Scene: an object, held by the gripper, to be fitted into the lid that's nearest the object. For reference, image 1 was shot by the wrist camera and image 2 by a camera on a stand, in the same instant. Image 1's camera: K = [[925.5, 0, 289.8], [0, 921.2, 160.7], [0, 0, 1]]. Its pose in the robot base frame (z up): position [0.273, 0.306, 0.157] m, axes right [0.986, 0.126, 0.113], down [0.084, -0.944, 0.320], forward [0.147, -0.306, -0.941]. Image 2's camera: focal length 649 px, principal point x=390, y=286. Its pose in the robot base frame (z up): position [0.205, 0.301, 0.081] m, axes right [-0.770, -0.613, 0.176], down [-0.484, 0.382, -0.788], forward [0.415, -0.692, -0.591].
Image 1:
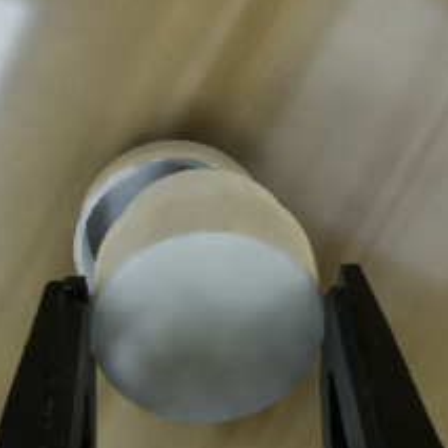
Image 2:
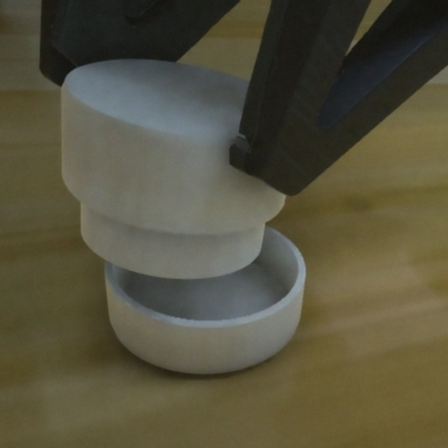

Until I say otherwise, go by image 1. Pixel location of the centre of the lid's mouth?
x=174, y=251
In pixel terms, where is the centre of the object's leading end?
x=204, y=246
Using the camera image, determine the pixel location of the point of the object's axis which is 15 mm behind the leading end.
x=206, y=298
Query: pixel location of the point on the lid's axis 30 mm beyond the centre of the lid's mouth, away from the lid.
x=173, y=339
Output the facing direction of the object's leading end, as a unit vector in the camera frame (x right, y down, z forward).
[-0.11, -0.43, 0.89]
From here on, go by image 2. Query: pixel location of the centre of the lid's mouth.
x=209, y=262
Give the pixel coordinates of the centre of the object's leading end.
x=175, y=232
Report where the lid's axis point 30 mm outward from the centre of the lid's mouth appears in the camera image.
x=211, y=97
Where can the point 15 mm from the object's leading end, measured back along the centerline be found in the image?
x=182, y=149
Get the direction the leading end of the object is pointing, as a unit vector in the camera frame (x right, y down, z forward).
[-0.24, 0.83, 0.50]
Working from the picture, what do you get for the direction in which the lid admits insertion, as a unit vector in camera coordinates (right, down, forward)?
[-0.18, 0.79, 0.59]
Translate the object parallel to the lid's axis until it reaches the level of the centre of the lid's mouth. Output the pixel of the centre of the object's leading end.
x=175, y=256
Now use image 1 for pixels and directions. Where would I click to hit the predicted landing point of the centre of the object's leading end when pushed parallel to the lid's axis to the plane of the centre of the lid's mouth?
x=203, y=234
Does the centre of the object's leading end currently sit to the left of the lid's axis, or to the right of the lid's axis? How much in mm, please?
5.0 mm right
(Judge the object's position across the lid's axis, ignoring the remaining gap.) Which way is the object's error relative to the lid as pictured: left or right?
Right
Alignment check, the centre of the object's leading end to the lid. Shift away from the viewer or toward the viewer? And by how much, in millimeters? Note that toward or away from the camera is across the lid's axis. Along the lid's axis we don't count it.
2.9 mm away
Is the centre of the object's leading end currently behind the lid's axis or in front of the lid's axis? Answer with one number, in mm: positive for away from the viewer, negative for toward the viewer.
-2.9
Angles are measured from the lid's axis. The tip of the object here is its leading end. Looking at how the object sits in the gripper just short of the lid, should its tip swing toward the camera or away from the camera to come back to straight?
Its tip should swing 7° away from the camera.
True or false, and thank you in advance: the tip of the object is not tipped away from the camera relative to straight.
True
